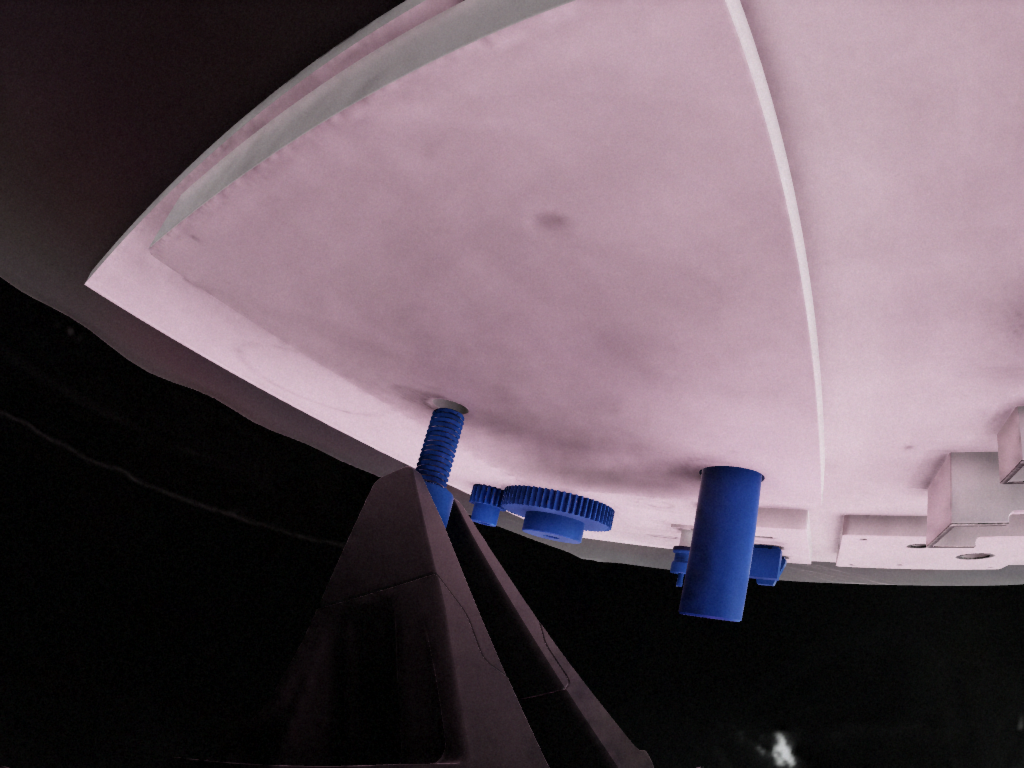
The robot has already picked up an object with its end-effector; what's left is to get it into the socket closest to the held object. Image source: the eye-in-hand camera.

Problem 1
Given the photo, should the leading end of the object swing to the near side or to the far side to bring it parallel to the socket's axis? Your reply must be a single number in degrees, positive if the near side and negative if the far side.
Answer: 11
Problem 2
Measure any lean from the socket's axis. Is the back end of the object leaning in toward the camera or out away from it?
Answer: toward
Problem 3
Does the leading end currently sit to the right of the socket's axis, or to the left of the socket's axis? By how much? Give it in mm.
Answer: 0.3 mm right
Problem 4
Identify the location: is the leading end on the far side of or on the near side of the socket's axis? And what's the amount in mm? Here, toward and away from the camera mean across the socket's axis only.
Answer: 2.6 mm to the far side
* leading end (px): (448, 415)
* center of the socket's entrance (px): (450, 407)
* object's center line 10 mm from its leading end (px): (438, 451)
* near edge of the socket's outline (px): (451, 401)
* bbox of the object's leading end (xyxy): [432, 407, 464, 424]
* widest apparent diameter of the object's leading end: 33 px
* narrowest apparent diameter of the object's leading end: 15 px
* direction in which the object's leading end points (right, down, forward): [0.19, -0.83, 0.53]
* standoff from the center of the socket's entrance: 1.5 mm
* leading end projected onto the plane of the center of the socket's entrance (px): (450, 410)
